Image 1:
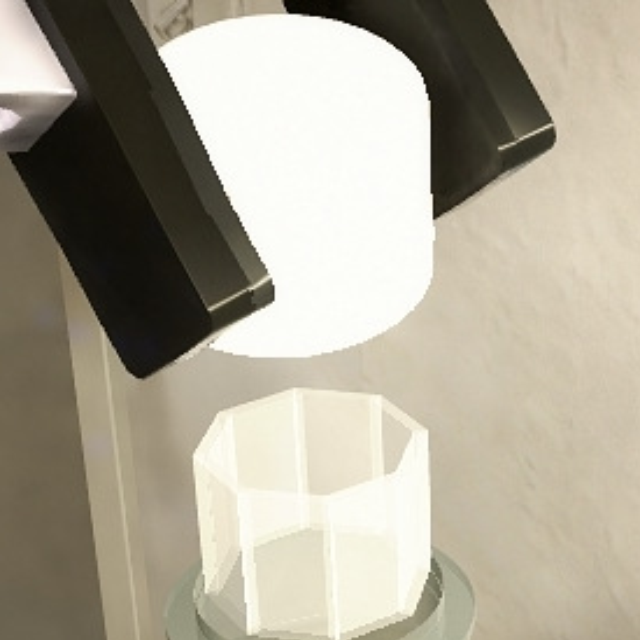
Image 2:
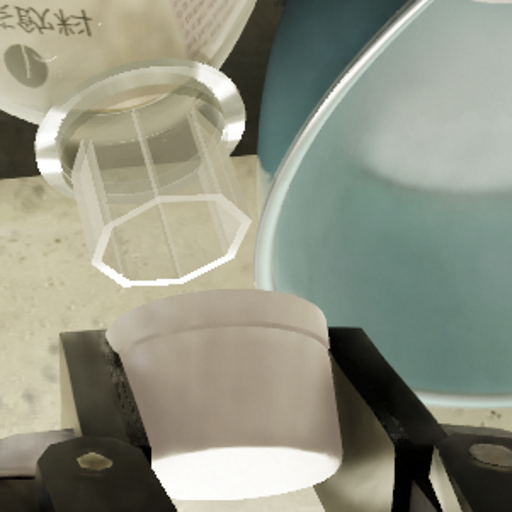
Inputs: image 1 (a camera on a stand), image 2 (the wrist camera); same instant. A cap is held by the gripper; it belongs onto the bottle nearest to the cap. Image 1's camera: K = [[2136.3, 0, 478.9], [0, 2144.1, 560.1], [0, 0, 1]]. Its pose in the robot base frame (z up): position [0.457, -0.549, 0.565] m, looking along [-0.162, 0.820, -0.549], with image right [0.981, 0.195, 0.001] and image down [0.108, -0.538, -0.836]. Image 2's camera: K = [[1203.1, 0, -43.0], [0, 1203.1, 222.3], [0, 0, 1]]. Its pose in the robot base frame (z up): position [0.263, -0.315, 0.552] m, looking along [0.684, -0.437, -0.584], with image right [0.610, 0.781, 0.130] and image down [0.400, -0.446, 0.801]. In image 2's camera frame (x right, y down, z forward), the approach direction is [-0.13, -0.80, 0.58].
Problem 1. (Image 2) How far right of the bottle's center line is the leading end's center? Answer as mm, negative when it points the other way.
2.3
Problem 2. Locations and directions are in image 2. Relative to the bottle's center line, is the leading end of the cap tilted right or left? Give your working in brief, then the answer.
Leading end at [213, 330]
10 mm back along its center line: [221, 401]
If it were straight, that would be at [233, 396]
The difference has a component of 12.8 px left
At about 7.77 px/mm, that's 12.8 / 7.77 = 1.6 mm
Its tail end leans asin(1.6 / 10) = 9° that way, so its leading end points right
So: Right
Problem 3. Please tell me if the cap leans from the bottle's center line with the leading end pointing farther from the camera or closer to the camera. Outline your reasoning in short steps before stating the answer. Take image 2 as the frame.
If it were straight, the cap would be seen about 62° from end-on
It's seen about 69° from end-on
Its tail end leans 69 - 62 = 7° farther from the camera, so its leading end points closer to the camera
So: Closer
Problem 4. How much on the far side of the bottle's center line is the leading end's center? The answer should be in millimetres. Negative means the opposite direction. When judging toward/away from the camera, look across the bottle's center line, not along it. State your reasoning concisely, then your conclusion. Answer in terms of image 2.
Image 2: leading end at [213, 330], bottle at [170, 242]
Image 1: leading end at [284, 263], bottle at [310, 442]
Let g be the gap along the axis, d the offset away from image 2's camera, and s the offset to the right in image 2
s ≈ 2.3 mm
In image 2 it looks 13.0 mm out along the axis: 0.84 g + 0.54 d = 13.0
In image 1 it looks 17.5 mm out along the axis: 0.87 g - 0.3 d + 0.4 s = 17.5
Solving: g = 17.8 mm, d = -3.6 mm
So: -3.6
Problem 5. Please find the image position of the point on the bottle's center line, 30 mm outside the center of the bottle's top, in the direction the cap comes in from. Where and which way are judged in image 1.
[296, 163]
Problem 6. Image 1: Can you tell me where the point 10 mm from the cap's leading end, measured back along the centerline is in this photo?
[279, 178]
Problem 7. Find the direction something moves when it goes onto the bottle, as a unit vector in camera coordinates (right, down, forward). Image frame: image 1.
[0.00, 0.84, 0.55]
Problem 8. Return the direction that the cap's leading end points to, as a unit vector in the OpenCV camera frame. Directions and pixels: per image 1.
[-0.02, 0.71, 0.71]
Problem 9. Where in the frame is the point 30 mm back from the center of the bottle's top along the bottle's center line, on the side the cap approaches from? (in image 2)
[223, 426]
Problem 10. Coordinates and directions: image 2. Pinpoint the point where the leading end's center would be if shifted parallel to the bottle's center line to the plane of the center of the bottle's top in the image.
[181, 224]
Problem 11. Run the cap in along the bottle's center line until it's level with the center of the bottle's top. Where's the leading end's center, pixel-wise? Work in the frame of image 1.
[293, 422]
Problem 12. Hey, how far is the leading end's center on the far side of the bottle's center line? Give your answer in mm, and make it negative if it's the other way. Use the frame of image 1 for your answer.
4.1
